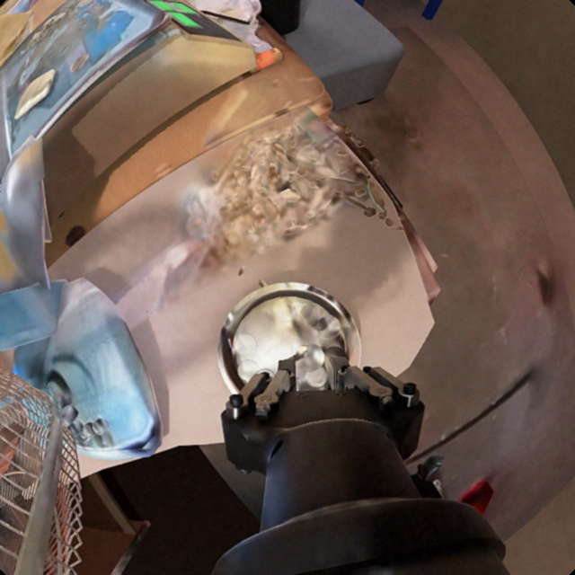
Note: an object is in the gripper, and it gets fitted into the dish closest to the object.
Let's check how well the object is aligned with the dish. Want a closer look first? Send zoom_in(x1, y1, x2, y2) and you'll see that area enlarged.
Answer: zoom_in(180, 200, 440, 460)
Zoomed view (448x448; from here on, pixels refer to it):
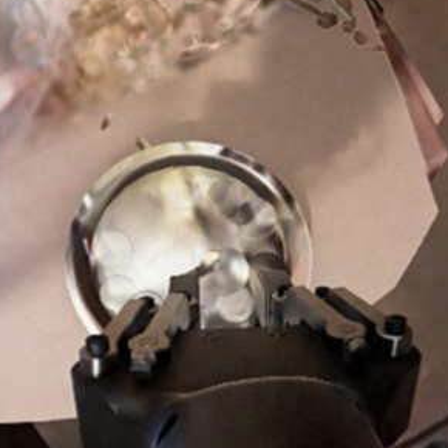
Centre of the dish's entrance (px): [188, 268]
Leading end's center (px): [223, 271]
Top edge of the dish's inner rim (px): [188, 150]
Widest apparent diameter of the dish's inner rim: 230 px
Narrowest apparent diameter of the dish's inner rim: 220 px
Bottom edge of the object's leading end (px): [222, 295]
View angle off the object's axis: 19°
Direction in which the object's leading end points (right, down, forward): [0.00, -0.06, 1.00]
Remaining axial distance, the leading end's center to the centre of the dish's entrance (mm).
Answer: Can't tell exactly when looking along the axis: about 35 to 65 mm. A side view would help.
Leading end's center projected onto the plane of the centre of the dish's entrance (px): [216, 249]
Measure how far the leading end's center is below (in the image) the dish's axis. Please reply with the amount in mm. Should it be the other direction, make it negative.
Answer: -11
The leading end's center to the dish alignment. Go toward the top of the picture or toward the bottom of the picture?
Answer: Down
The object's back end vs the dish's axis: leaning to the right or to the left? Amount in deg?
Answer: Unclear from this view: somewhere between 23° left and 11° right. A closer look or another angle would help.
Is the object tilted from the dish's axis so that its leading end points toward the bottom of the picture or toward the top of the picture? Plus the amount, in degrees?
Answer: Unclear from this view: probably between 11° up and 24° down. I'd look again from closer, or from another side.
